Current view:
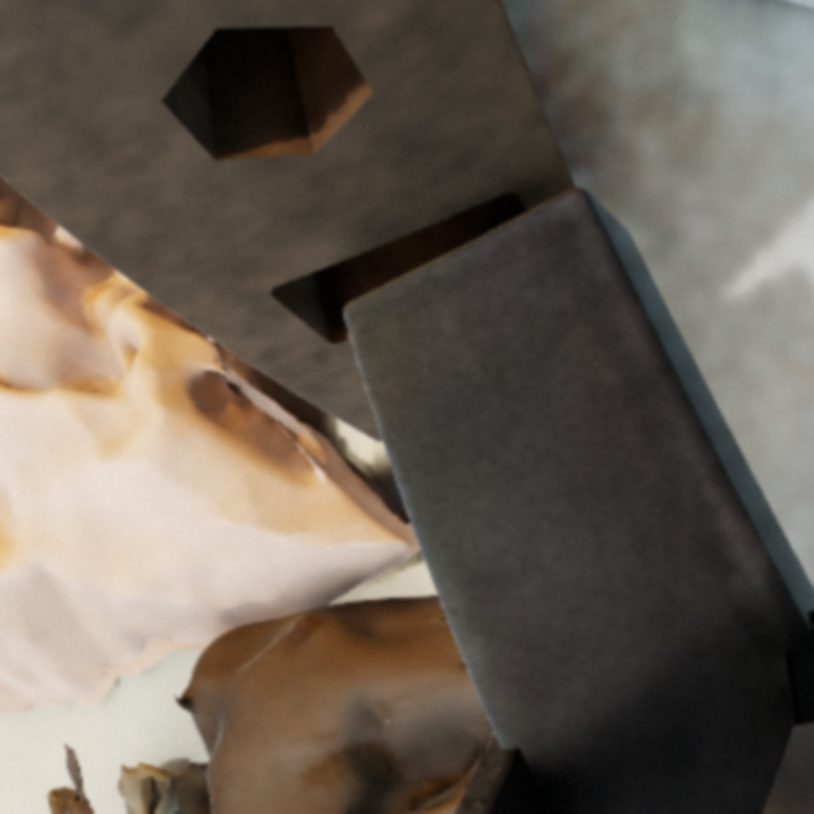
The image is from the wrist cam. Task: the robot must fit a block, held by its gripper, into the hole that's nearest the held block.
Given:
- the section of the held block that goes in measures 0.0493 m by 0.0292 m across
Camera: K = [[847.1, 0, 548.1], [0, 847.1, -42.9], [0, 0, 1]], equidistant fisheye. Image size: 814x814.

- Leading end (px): (487, 264)
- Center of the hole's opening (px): (415, 276)
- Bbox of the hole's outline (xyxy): [265, 188, 551, 345]
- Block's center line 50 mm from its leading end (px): (593, 516)
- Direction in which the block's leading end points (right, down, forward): [-0.37, -0.67, 0.64]
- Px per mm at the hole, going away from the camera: 2.5
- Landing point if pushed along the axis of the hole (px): (475, 233)

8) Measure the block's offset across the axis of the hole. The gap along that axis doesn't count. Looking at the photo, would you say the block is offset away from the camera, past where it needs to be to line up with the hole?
No

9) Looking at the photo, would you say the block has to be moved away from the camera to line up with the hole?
Yes

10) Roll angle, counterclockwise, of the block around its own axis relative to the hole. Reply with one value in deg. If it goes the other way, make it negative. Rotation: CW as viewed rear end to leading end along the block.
+11

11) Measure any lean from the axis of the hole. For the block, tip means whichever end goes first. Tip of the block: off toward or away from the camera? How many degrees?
Toward, 6°

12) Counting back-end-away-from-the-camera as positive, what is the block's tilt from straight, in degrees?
6 degrees

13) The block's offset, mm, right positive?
13 mm

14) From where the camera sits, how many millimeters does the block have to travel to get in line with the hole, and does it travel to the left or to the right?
13 mm, to the left

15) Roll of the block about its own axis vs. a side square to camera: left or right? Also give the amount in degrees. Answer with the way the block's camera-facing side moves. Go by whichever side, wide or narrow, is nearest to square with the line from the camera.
Left, 17 degrees
